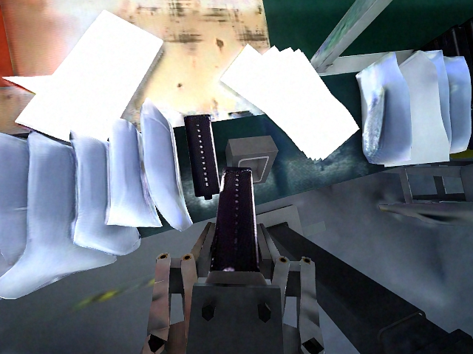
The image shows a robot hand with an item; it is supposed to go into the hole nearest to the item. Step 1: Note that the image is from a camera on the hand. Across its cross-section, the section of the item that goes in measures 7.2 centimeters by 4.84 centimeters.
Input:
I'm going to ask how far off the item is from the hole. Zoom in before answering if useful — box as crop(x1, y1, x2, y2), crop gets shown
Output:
crop(160, 100, 360, 300)
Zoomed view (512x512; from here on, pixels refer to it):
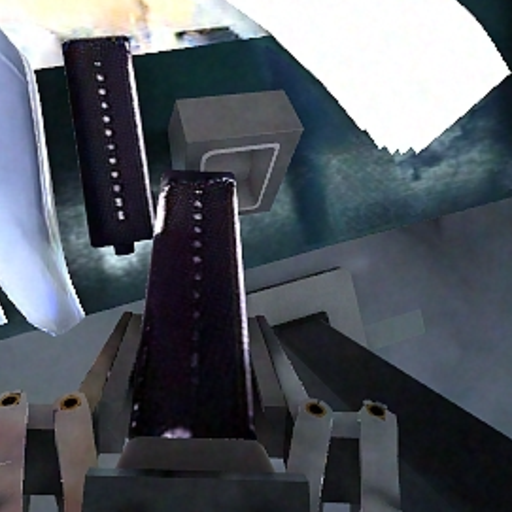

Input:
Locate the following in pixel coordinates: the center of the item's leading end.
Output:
x=196, y=206

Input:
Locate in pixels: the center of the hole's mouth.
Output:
x=234, y=183

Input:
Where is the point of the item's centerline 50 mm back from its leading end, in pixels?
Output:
x=195, y=264

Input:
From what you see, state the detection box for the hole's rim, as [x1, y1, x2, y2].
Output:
[199, 146, 276, 214]

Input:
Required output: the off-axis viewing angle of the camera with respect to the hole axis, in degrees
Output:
56.0 deg

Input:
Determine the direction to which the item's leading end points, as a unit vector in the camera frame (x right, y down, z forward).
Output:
[0.02, -0.71, 0.71]

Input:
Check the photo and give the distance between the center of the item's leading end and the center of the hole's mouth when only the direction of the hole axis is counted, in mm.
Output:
12.9 mm

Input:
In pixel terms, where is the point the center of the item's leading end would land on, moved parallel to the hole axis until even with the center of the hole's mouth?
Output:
x=193, y=192

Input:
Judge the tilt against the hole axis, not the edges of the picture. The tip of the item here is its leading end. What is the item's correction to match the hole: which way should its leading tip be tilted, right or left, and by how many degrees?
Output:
Left, 10.1 degrees

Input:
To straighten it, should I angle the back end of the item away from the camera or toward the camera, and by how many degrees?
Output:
Away from the camera, 12.9 degrees

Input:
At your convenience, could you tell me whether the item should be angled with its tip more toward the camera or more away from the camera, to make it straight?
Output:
Toward
